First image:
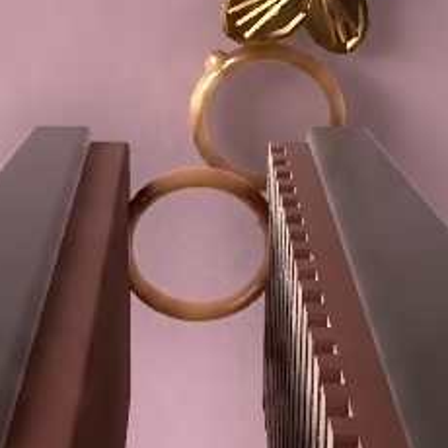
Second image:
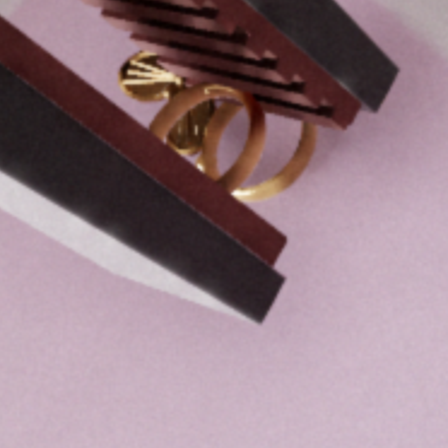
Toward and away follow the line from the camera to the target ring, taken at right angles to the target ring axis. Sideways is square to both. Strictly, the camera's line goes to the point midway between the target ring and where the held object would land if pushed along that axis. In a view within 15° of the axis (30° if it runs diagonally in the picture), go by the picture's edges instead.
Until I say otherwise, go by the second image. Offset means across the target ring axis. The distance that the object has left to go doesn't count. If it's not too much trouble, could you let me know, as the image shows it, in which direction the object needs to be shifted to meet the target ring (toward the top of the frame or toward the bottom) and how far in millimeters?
Toward the top of the frame, 3 mm
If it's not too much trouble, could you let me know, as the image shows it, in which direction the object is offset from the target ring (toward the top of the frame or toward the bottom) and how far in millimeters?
Toward the bottom of the frame, 3 mm
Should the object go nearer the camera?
No
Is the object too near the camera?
Yes
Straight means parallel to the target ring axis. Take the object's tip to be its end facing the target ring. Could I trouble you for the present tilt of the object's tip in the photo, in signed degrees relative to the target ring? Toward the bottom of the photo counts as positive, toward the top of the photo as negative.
+3°
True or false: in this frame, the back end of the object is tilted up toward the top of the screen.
True
